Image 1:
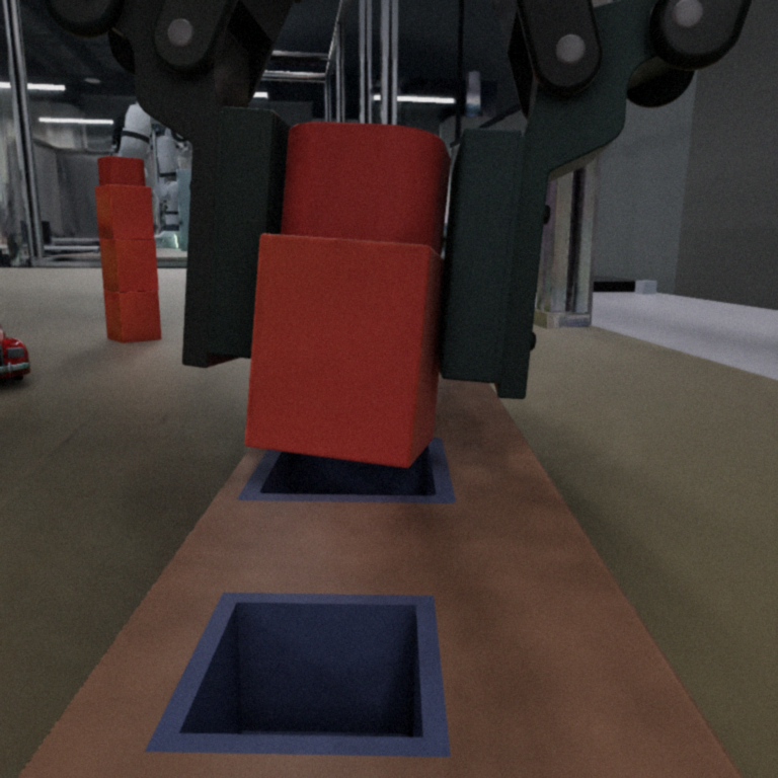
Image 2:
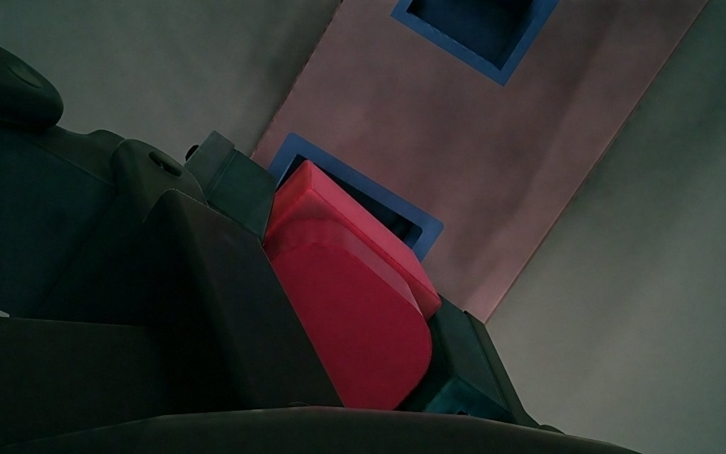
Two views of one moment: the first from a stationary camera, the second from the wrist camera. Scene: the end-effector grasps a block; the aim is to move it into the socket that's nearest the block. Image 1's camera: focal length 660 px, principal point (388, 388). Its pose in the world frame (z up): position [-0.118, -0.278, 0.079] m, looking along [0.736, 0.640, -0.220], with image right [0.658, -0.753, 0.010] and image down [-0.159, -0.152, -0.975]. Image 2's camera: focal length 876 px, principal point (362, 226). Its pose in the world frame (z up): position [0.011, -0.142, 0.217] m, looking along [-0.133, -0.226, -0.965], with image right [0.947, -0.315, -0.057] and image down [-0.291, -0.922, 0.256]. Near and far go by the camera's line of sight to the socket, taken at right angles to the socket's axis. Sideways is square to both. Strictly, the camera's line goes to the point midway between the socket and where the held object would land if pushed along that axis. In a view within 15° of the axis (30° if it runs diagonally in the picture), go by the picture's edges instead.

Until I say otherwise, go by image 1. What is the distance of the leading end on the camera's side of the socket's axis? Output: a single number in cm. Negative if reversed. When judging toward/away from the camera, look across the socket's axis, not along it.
0.09

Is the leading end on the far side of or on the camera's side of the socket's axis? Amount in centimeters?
0.09 cm to the camera's side

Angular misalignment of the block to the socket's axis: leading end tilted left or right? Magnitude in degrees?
5° left

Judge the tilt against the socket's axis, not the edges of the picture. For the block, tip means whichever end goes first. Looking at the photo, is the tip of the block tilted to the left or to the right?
To the left.

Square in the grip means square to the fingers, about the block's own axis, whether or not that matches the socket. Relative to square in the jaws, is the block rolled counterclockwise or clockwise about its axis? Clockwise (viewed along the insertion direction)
clockwise

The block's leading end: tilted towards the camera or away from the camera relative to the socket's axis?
towards

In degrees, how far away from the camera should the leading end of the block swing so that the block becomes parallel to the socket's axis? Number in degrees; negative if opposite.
7

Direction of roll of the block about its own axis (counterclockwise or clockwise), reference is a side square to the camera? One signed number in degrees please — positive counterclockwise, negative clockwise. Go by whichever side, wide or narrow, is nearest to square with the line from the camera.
-14

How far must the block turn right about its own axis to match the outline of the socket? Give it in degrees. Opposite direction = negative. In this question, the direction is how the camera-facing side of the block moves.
11

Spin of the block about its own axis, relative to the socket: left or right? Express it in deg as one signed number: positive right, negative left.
-11
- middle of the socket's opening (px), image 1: (353, 464)
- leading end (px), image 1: (346, 442)
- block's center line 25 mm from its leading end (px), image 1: (357, 319)
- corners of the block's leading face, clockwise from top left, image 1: (242, 446), (299, 423), (433, 439), (409, 468)
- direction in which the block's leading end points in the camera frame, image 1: [-0.09, 0.99, 0.10]
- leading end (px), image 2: (312, 261)
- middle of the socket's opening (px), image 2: (321, 253)
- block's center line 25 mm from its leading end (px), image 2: (314, 292)
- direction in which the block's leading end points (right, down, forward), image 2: [-0.07, -0.20, 0.98]
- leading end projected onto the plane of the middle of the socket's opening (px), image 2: (314, 254)
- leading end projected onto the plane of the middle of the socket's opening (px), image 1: (347, 466)
